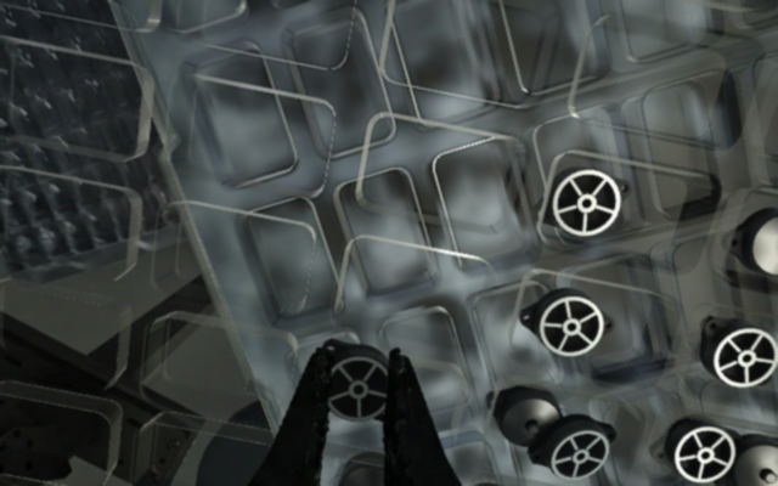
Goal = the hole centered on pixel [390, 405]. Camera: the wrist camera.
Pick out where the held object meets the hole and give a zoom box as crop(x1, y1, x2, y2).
crop(190, 56, 620, 486)
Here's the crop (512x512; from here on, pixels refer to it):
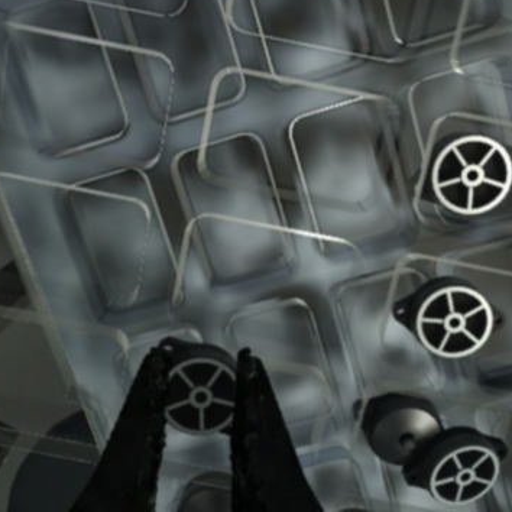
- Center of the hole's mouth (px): [239, 416]
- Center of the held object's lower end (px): [200, 383]
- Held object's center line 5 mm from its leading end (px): [200, 394]
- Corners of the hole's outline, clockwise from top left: [161, 348], [337, 382], [313, 481], [143, 449]
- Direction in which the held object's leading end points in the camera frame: [-0.08, -0.18, 0.98]
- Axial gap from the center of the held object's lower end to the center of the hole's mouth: 8.7 mm
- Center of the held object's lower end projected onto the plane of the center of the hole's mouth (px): [203, 367]
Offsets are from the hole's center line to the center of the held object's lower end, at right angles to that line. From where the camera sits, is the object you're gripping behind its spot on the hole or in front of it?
In front
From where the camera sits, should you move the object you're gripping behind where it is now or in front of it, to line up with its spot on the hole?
Behind
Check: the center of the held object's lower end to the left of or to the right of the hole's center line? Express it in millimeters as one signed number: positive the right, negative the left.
-9.7
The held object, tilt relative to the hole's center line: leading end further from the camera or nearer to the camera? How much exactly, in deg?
Further, 2 deg
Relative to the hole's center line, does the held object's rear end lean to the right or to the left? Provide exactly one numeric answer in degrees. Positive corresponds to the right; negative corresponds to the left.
6
